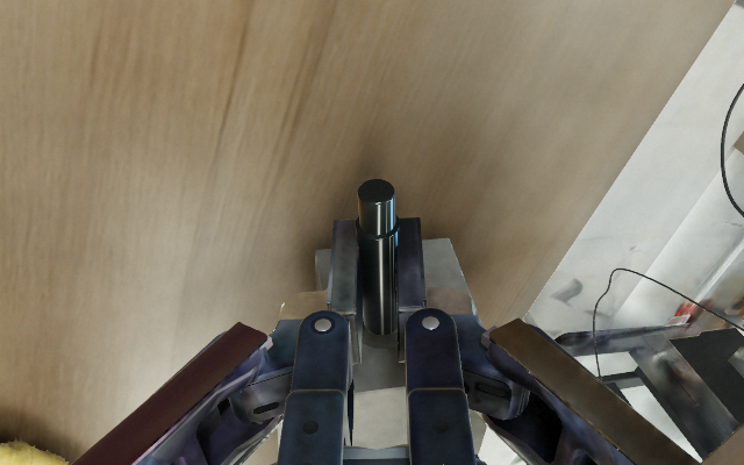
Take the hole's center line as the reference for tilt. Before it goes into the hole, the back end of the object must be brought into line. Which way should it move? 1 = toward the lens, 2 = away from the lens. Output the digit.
2
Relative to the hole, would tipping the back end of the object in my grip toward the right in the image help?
Yes
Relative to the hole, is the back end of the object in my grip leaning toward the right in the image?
No
